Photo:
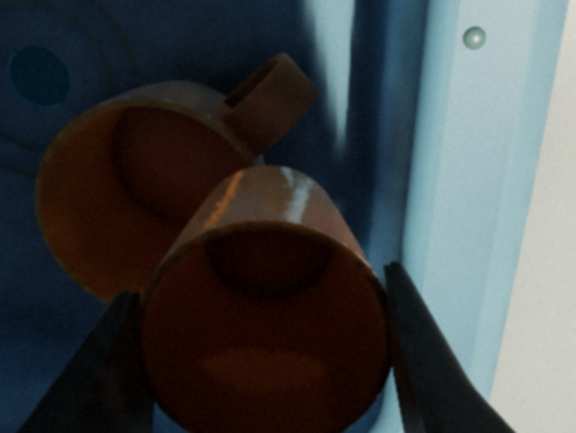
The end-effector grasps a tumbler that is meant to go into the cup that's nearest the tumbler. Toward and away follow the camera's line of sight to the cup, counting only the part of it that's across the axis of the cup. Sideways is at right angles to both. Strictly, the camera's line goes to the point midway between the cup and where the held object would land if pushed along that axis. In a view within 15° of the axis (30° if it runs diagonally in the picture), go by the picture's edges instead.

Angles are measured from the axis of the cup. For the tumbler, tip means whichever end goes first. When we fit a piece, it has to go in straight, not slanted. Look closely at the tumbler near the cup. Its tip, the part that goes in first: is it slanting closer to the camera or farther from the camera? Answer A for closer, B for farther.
B

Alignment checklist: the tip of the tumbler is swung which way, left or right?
left

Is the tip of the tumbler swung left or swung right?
It's swung left.

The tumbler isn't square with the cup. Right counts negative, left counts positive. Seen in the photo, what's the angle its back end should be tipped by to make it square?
2°

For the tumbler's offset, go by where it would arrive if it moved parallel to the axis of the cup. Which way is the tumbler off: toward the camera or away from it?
Toward the camera, 18.3 mm.

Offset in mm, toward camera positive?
18.3 mm

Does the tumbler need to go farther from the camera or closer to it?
Farther from the camera, by 18.3 mm.

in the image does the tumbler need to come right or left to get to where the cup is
left

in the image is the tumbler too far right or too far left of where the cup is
too far right
